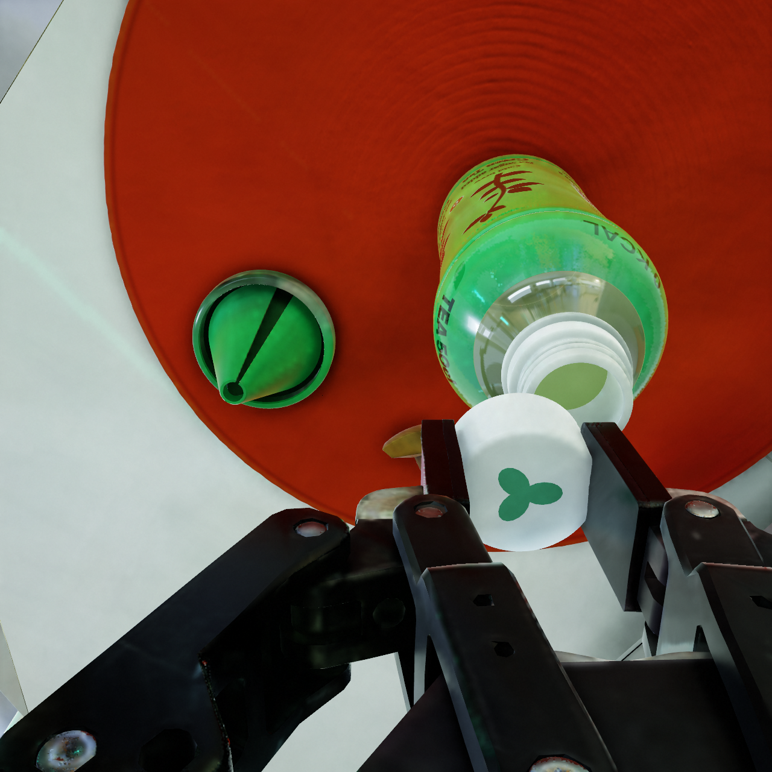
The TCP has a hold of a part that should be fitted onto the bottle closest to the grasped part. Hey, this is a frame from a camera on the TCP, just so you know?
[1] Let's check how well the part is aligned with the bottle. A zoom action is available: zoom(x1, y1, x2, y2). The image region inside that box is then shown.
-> zoom(350, 270, 740, 660)
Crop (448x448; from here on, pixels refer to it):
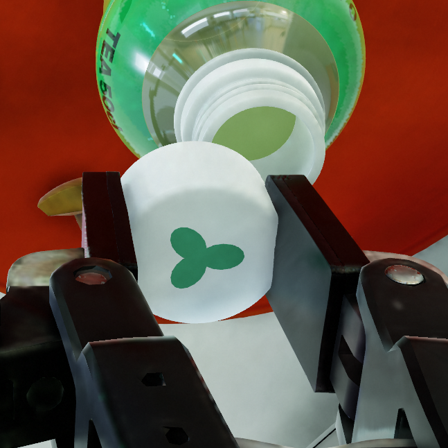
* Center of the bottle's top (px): (261, 155)
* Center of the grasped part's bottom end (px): (187, 209)
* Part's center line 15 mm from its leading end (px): (200, 253)
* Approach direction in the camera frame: [0.07, -0.39, 0.92]
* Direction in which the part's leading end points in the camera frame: [0.00, -0.44, 0.90]
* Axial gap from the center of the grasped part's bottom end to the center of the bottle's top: 13 mm
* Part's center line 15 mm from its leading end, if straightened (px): (194, 249)
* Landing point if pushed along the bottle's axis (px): (182, 179)
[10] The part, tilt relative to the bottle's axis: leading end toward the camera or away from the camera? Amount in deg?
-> Toward, 4°
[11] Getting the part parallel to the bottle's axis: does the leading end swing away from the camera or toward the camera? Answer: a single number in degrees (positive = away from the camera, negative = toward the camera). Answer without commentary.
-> 4
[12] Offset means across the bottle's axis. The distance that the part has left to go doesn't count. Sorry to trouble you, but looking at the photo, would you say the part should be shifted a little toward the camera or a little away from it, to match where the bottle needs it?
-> toward
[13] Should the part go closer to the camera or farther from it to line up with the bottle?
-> Closer
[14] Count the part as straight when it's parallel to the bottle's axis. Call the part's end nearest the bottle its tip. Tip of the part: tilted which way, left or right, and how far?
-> 3° to the left
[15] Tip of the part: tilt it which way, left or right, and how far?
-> 3° to the right
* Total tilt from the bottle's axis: 5°
